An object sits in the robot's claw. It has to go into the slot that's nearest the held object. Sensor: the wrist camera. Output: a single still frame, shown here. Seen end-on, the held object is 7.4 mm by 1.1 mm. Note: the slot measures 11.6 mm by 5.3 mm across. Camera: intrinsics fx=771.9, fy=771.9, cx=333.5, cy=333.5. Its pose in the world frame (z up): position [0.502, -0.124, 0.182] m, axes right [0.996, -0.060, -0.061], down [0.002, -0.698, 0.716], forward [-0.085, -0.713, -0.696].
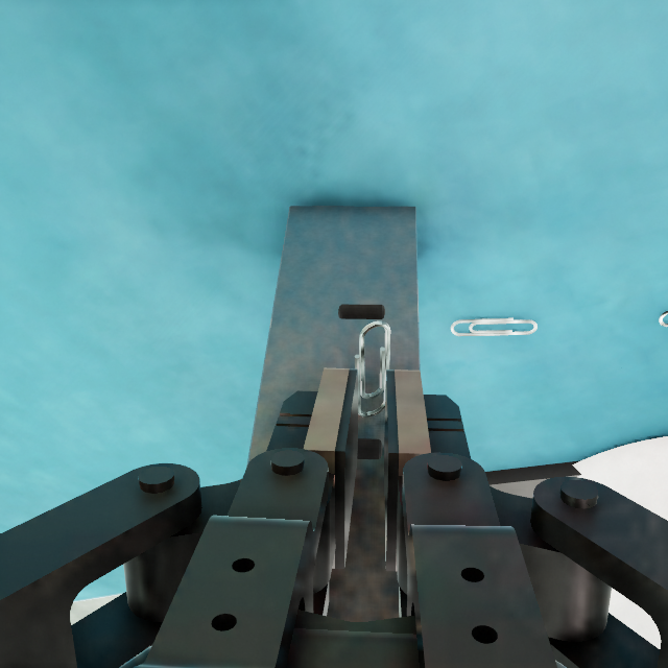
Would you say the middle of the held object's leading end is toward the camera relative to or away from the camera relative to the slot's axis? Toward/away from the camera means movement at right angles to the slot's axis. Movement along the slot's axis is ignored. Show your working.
Leading end at (372, 415), slot at (354, 448)
Gap along the axis ≈ 2.2 mm
Pushed straight in, it lands at (372, 421)
Its miss has a component of 27.0 px away from the camera
Scale that way ≈ 3.77 px/mm
Offset = 27.0 / 3.77 = 7.2 mm
Answer: Away
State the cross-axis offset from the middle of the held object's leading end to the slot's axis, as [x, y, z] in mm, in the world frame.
[-3.5, 0.1, 7.3]
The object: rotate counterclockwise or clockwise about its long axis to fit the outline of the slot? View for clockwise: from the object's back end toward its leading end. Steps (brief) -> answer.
Across its leading end, its midline runs from (359, 419) to (385, 411)
Matched to the slot, that would run from (358, 414) to (386, 415)
So it's rolled about 23° counterclockwise
Answer: Clockwise
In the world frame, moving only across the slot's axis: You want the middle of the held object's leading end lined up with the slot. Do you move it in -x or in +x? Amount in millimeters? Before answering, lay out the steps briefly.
Move right ≈ -3.9 mm, along [1.00, -0.02, -0.05]
Move away from the camera ≈ -7.2 mm, along [-0.05, 0.00, -1.00]
x: -3.9 × 1.0 + -7.2 × -0.05 = -3.5 mm
Answer: 3.5 mm -x
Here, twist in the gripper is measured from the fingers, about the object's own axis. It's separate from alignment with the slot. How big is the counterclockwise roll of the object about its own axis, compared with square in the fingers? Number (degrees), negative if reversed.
23
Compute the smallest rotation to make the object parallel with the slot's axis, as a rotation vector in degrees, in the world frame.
[0, 0, 0]
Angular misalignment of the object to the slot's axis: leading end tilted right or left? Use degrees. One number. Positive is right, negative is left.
0
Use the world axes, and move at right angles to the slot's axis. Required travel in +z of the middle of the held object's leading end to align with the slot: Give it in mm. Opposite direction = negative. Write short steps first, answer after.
Move right ≈ -3.9 mm, along [1.00, -0.02, -0.05]
Move away from the camera ≈ -7.2 mm, along [-0.05, 0.00, -1.00]
z: -3.9 × -0.05 + -7.2 × -1.0 = 7.4 mm
Answer: 7.4
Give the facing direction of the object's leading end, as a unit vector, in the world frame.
[-0.03, -1.00, 0.00]
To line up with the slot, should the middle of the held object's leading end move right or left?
Left
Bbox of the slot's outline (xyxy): [326, 437, 382, 459]
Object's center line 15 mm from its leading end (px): (372, 368)
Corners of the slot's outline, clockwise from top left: (328, 437), (382, 439), (382, 459), (326, 458)
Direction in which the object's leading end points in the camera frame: [0.03, 0.70, 0.72]
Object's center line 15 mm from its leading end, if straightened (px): (371, 368)
